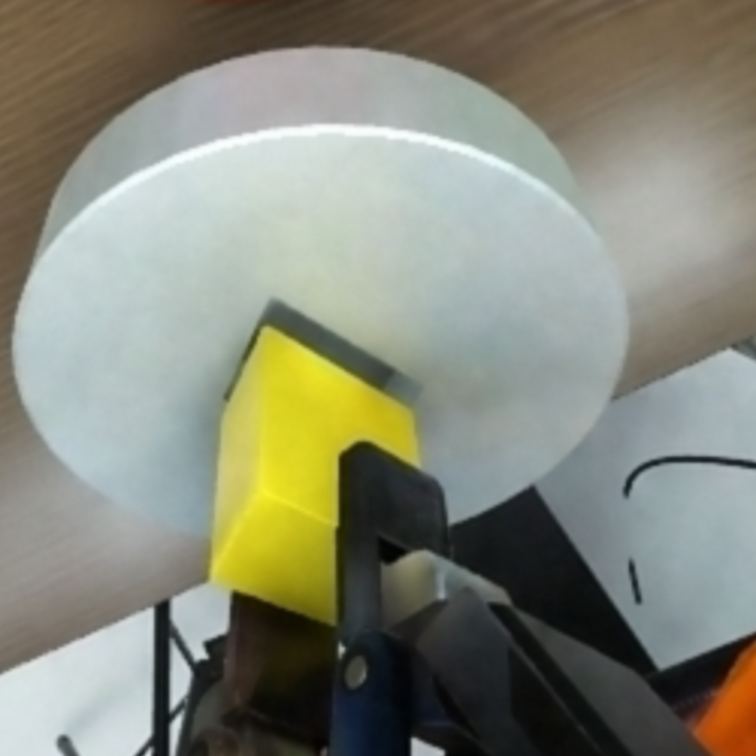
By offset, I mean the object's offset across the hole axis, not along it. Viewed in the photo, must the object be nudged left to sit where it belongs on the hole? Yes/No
No
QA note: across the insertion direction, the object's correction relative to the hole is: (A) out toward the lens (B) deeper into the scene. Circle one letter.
A
